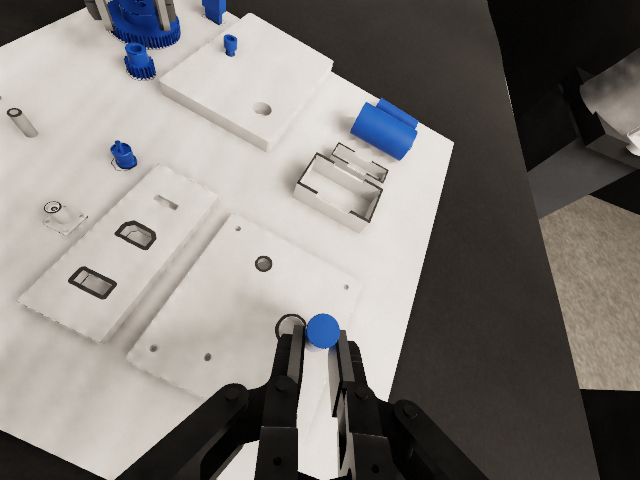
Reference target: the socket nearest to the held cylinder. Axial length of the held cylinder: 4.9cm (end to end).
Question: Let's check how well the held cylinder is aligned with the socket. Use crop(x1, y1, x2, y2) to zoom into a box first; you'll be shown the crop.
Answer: crop(280, 280, 390, 390)
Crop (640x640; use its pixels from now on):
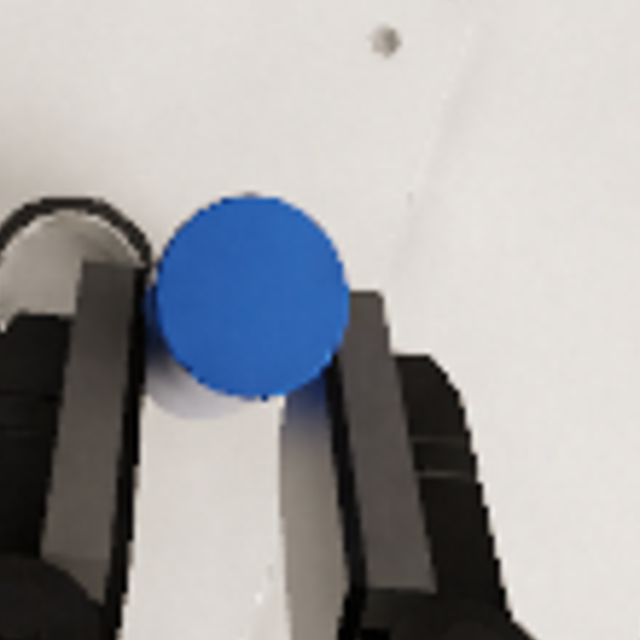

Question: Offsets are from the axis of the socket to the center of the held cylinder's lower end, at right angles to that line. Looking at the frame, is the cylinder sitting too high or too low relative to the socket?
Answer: Too low

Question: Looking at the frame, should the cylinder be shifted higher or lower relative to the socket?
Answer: Higher

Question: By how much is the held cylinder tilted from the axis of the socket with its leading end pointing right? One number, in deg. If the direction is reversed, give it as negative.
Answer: 10
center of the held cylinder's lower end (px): (200, 341)
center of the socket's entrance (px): (70, 291)
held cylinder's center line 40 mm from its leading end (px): (240, 305)
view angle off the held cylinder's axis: 6°
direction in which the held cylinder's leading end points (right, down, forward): [-0.10, 0.40, 0.91]
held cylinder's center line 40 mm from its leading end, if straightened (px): (320, 288)
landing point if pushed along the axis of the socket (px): (178, 351)
